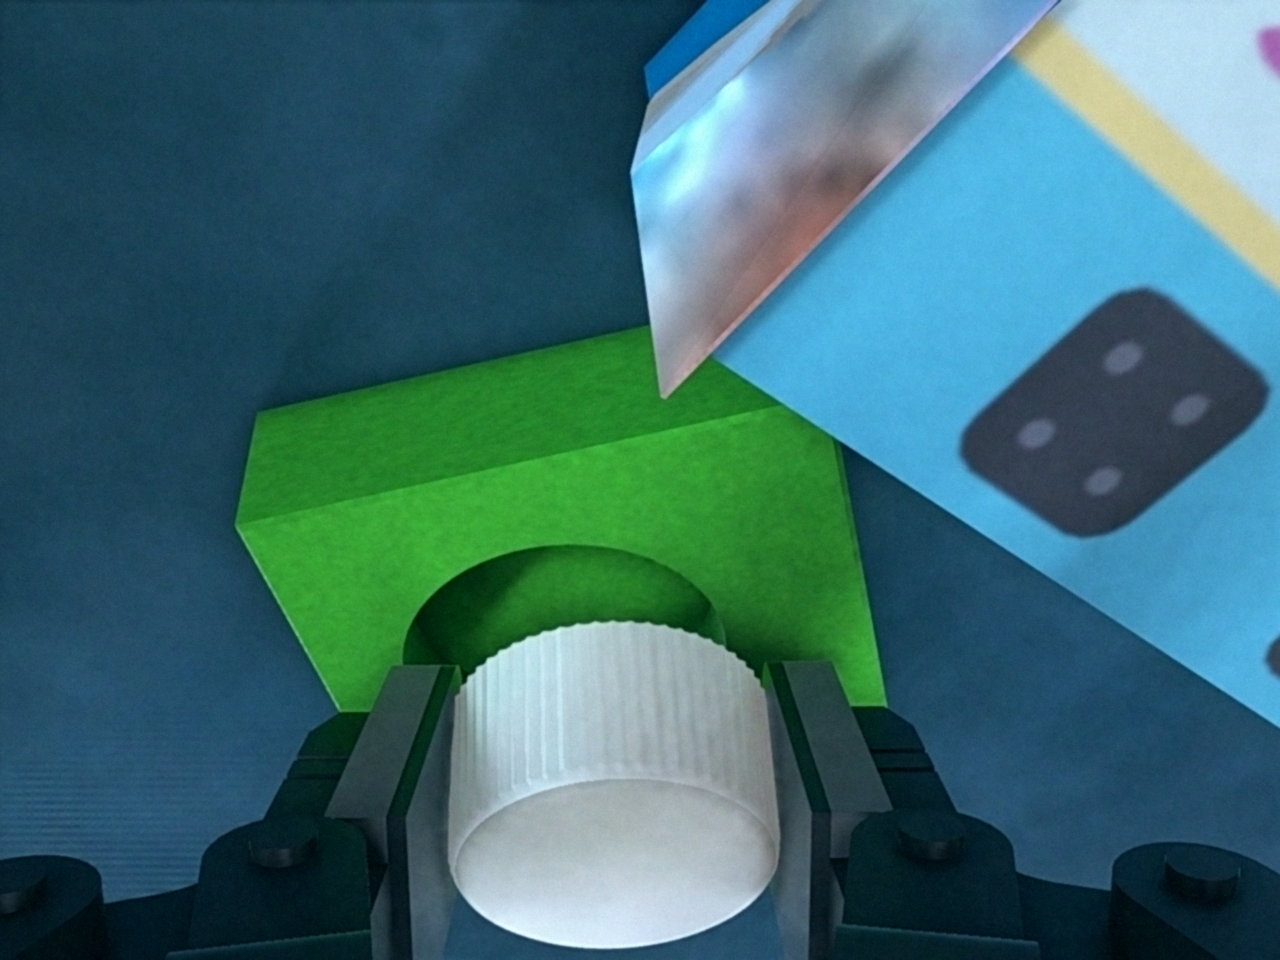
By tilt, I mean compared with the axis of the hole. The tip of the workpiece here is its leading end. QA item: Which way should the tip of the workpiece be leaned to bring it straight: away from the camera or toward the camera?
The tip should be leaned 4° away from the camera.
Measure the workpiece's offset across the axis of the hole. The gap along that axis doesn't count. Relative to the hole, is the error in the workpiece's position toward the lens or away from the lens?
Away from the lens
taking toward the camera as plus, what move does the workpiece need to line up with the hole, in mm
+2.2 mm
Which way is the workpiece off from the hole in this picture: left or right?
right
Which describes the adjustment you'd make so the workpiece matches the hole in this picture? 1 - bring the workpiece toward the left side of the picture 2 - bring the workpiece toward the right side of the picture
1
